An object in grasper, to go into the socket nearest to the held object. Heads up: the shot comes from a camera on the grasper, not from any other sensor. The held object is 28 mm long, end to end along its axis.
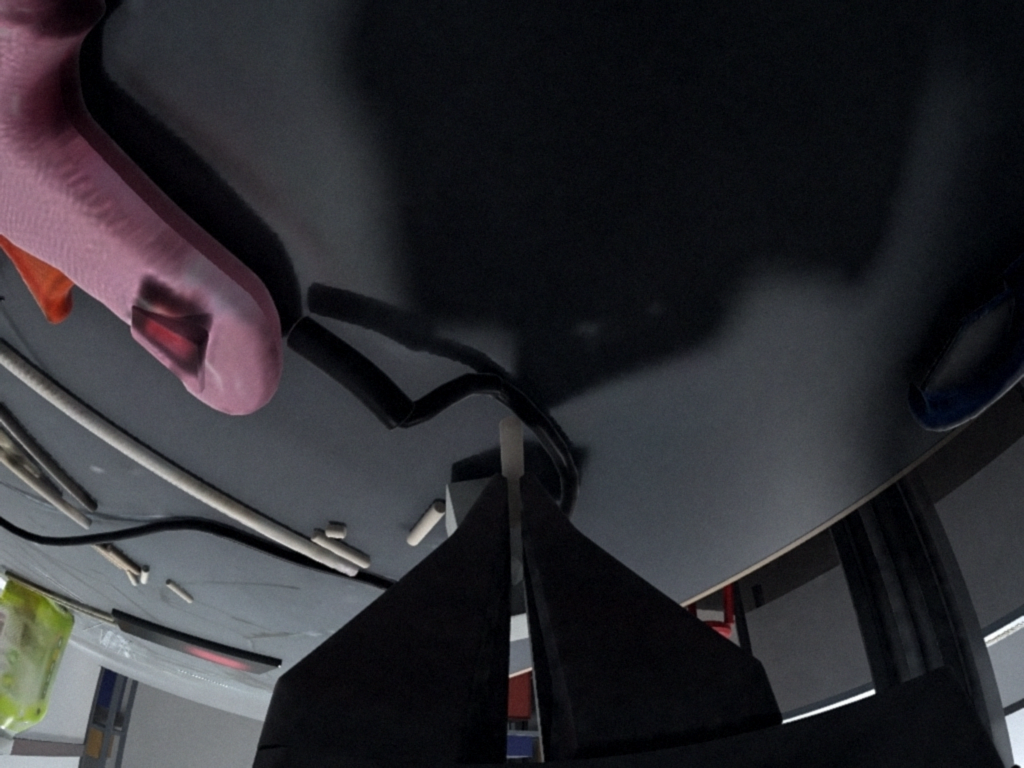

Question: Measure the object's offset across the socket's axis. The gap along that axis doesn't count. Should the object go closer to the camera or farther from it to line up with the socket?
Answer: Closer

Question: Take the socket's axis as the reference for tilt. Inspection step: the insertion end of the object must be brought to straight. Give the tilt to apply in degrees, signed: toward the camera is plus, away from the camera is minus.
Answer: -15.4°

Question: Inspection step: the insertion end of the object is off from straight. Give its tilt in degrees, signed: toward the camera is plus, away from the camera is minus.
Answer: 15.4°

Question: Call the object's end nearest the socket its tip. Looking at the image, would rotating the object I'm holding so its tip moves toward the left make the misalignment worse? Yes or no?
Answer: No

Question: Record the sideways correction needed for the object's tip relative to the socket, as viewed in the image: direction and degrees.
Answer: Left, 12.0°

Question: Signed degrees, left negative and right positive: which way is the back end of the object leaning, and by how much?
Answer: -12.0°
